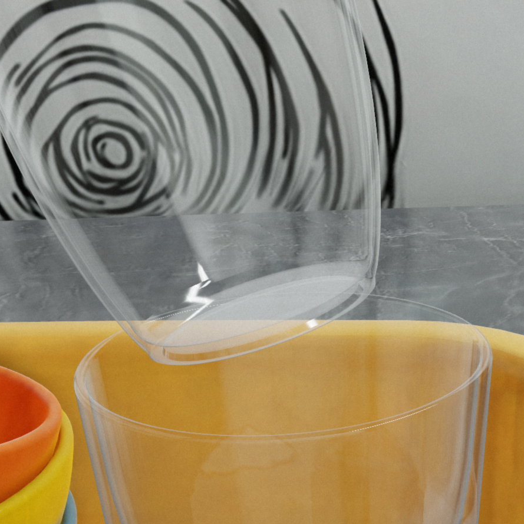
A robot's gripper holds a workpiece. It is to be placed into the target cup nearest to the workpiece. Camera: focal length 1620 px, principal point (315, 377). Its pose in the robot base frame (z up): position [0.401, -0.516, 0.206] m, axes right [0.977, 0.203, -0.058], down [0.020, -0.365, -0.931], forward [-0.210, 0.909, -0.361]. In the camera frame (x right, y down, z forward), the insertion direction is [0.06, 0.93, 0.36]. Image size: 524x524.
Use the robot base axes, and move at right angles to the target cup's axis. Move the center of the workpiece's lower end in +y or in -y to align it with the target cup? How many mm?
+y, 2.2 mm
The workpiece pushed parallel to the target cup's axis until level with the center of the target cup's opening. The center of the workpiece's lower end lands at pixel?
(265, 360)
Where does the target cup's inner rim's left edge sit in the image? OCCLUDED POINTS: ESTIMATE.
(83, 370)
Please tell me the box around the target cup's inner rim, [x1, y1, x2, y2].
[84, 294, 477, 435]
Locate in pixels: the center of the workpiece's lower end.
(262, 319)
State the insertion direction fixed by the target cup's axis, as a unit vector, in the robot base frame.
[0.00, 0.00, -1.00]
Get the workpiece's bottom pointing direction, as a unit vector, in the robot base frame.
[0.26, -0.02, -0.97]
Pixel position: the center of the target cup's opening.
(282, 356)
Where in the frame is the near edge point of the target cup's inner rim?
(289, 434)
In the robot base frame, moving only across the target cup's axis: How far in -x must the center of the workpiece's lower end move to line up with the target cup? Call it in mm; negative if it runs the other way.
-2.9
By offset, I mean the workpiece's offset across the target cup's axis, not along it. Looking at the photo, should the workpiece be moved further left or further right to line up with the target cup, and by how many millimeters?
Further right, 3.4 mm
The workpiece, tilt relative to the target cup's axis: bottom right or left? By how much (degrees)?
right, 14°
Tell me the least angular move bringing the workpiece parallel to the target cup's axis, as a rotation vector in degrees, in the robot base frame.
[1, 15, 0]
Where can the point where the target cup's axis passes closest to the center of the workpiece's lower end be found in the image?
(279, 316)
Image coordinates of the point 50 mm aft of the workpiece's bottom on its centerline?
(180, 74)
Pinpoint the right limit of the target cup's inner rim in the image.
(479, 342)
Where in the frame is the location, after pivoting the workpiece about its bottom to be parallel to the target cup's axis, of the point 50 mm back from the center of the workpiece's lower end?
(243, 65)
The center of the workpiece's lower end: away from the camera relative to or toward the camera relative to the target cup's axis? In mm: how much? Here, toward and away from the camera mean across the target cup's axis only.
toward, 1.4 mm
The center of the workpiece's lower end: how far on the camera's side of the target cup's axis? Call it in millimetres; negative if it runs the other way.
1.4
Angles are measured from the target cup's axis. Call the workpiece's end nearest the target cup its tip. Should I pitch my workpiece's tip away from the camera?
Yes.
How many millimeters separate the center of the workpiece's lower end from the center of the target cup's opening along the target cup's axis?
8.6 mm
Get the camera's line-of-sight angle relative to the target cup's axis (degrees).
70°
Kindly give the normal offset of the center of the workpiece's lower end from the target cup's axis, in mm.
3.6 mm
